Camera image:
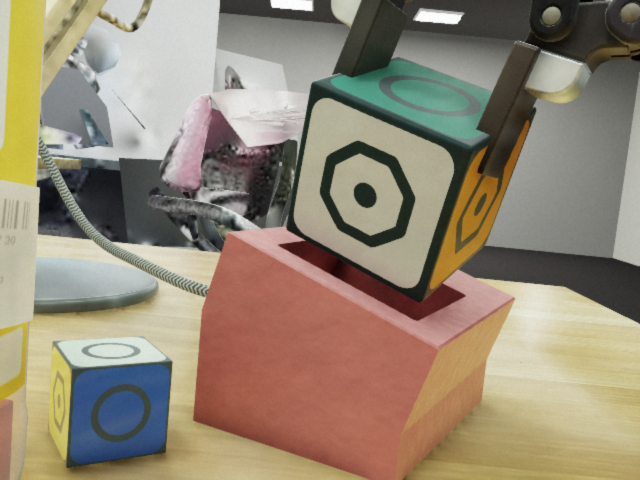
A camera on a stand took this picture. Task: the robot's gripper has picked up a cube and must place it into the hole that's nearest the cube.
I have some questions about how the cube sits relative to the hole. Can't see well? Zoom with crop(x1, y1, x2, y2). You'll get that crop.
crop(260, 80, 600, 420)
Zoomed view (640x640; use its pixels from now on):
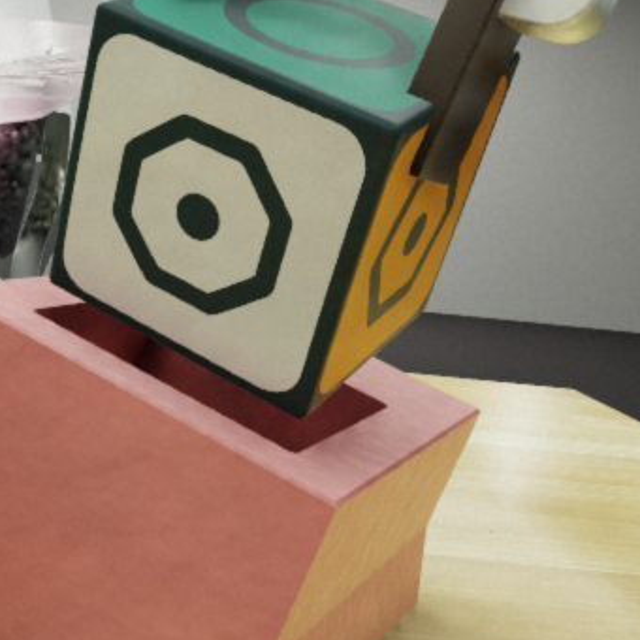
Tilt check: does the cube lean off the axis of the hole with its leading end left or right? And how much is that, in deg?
6 deg right
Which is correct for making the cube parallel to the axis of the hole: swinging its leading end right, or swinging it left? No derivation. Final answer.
left
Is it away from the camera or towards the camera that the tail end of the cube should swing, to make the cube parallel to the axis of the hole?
away
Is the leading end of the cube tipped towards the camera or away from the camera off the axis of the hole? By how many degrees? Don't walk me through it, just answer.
17 deg away
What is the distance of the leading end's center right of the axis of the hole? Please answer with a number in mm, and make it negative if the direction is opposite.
-1
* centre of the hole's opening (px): x=220, y=360
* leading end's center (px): x=242, y=298
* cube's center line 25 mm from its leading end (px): x=275, y=180
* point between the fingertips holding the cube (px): x=279, y=121
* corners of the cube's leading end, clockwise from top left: x=44, y=283, x=198, y=201, x=426, y=312, x=300, y=425
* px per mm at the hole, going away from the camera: 1.4
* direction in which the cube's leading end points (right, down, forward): [-0.18, 0.83, 0.52]
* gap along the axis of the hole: 13 mm
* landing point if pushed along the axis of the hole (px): x=217, y=359
